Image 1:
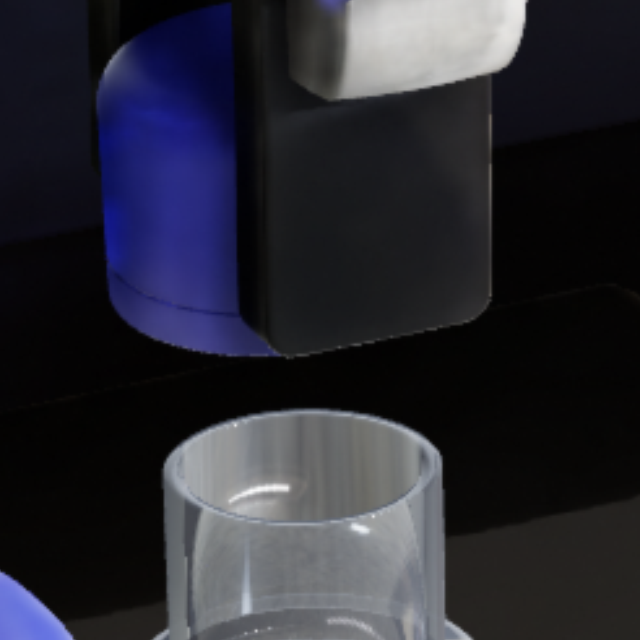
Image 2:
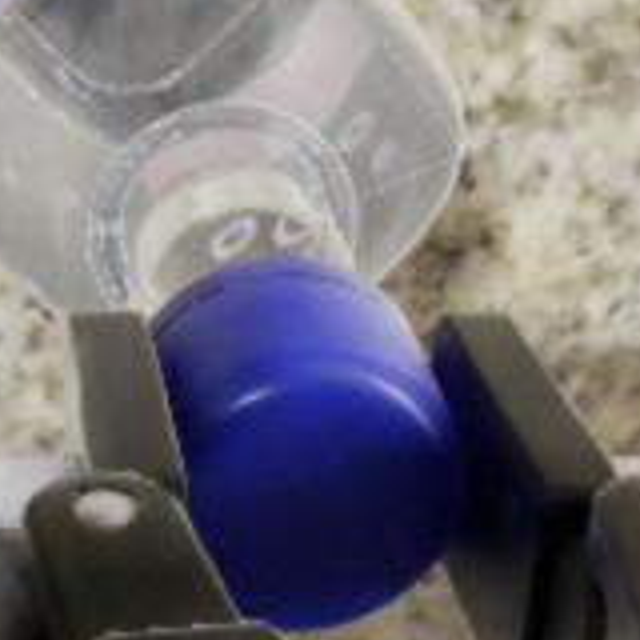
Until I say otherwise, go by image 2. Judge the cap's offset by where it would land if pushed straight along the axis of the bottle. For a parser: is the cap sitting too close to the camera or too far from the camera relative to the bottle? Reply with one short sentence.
It is too far from the camera.
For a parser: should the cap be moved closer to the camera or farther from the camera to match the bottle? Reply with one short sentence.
It should be moved closer to the camera.
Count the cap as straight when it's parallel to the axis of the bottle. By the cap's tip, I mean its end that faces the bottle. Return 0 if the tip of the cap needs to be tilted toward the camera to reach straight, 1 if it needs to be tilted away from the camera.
1
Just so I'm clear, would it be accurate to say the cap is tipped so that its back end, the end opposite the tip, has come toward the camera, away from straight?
No
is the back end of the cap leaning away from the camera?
yes
